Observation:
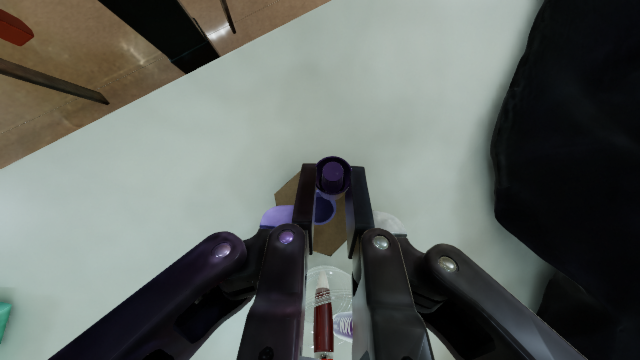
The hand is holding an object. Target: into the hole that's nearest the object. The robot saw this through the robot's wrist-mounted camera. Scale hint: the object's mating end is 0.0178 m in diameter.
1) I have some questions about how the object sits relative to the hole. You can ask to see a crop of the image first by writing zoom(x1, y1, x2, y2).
zoom(280, 140, 380, 240)
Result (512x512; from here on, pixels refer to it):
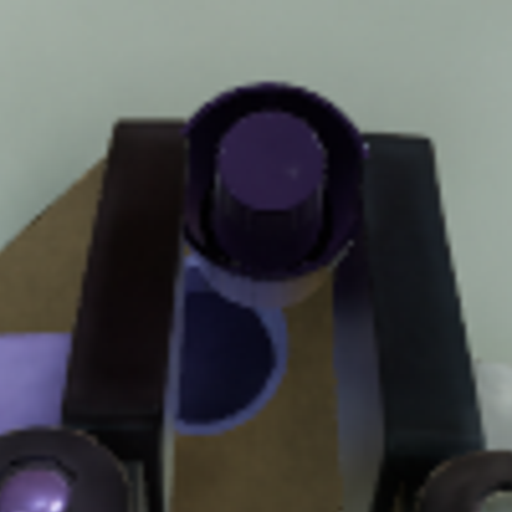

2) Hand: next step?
Shift the object 0.0080 m to the left and 0.0093 m toward the bottom of the picture. Then slide it straight in.
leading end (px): x=265, y=239
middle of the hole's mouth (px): x=198, y=343
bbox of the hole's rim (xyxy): [120, 266, 277, 423]
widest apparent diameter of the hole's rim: 158 px
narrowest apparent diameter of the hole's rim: 156 px
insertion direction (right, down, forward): [0.04, 0.26, 0.97]
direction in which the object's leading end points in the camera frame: [0.04, 0.27, 0.96]
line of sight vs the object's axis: 13.8°
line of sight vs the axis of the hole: 8.2°
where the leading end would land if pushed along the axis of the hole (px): x=263, y=267
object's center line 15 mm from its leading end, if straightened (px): x=266, y=204
